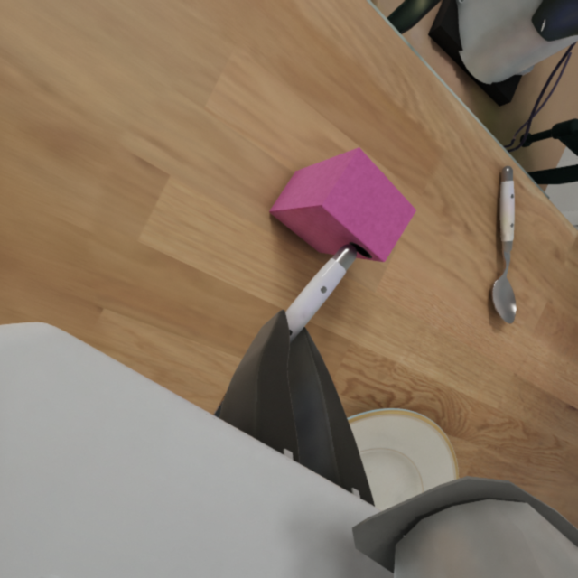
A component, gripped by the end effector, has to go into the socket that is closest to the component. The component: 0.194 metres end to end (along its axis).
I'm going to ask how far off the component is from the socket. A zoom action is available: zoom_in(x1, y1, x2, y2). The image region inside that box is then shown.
zoom_in(280, 200, 410, 330)
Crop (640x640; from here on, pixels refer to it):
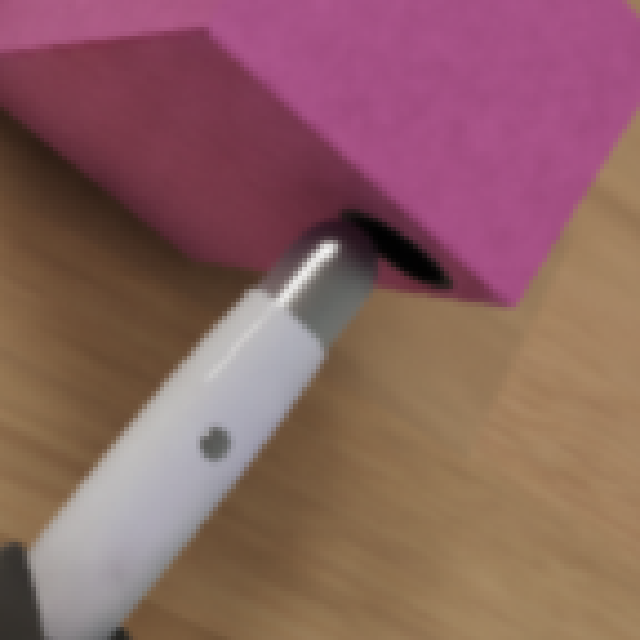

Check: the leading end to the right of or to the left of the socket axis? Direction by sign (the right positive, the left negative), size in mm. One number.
-5.0

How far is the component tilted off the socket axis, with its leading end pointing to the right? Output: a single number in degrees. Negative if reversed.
7

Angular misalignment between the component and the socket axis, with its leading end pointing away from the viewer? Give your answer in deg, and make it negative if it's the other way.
2

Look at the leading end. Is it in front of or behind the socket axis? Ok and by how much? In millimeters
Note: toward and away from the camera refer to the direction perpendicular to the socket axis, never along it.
4.3 mm in front

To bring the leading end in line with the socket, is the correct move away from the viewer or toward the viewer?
Away

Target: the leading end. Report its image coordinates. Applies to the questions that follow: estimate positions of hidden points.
(362, 230)

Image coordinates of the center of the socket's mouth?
(396, 250)

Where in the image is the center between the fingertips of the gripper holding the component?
(22, 632)

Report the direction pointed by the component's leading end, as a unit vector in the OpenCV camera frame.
[0.63, -0.77, 0.10]

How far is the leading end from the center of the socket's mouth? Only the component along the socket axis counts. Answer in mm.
1.4 mm

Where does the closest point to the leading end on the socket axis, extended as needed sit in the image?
(390, 259)

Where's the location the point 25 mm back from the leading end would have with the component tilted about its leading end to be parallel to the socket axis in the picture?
(257, 397)

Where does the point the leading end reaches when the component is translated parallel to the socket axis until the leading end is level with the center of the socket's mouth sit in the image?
(367, 221)

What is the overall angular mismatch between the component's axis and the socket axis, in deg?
7
